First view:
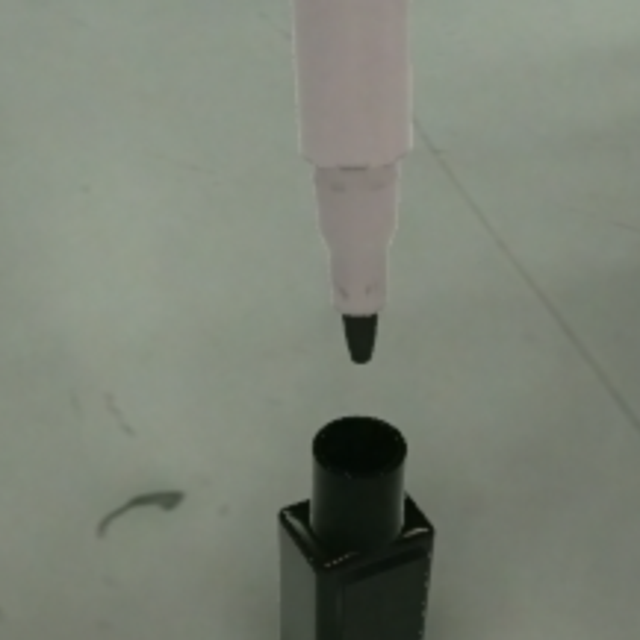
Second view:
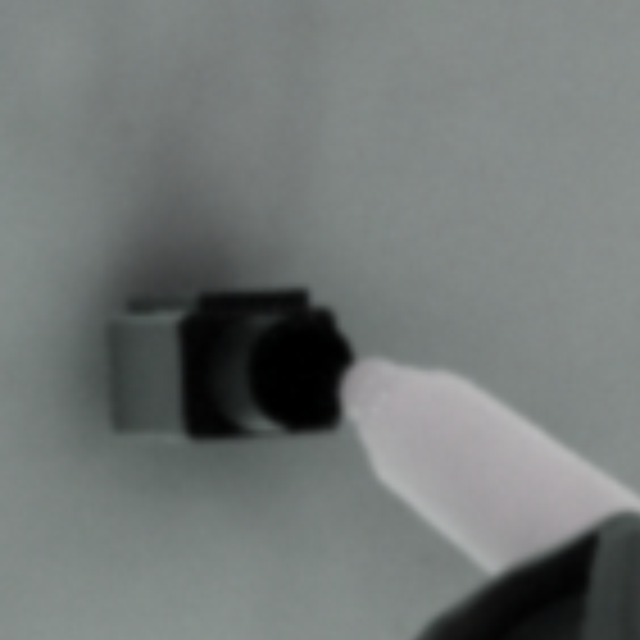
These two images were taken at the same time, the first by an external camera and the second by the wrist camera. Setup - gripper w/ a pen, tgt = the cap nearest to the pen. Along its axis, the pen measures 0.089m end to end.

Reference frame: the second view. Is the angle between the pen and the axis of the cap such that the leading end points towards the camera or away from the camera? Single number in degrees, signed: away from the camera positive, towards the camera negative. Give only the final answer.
2
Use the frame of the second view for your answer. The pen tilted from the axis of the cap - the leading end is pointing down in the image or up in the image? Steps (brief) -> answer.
Leading end at (348, 373)
30 mm back along its center line: (487, 479)
If it were straight, that would be at (508, 372)
The difference has a component of 106.6 px down in the image
At about 15.26 px/mm, that's 106.6 / 15.26 = 7.0 mm
Its back end leans asin(7.0 / 30) = 13° that way, so its leading end points up in the image
So: up
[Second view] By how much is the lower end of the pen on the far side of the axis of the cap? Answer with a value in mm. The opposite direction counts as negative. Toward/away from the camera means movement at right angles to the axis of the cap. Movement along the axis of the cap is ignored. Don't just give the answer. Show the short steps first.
The second view: leading end at (348, 373), cap at (302, 373)
The first view: leading end at (361, 361), cap at (359, 446)
Let g be the gap along the axis, d the offset away from the second view's camera, and s the offset downward in the second view
s ≈ 0.1 mm
In the second view it looks 3.5 mm out along the axis: 0.33 g + 0.94 d = 3.5
In the first view it looks 7.5 mm out along the axis: 0.75 g - 0.29 d + 0.59 s = 7.5
Solving: g = 10.0 mm, d = 0.2 mm
So: 0.2
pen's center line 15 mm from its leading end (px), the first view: (356, 191)
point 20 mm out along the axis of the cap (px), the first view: (367, 263)
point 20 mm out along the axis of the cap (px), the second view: (395, 372)
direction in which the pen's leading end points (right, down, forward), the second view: [-0.35, -0.27, 0.90]
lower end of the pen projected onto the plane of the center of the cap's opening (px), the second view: (304, 374)
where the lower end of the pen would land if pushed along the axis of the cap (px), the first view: (357, 445)
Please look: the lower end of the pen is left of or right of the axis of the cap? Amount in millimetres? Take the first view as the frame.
0.2 mm left
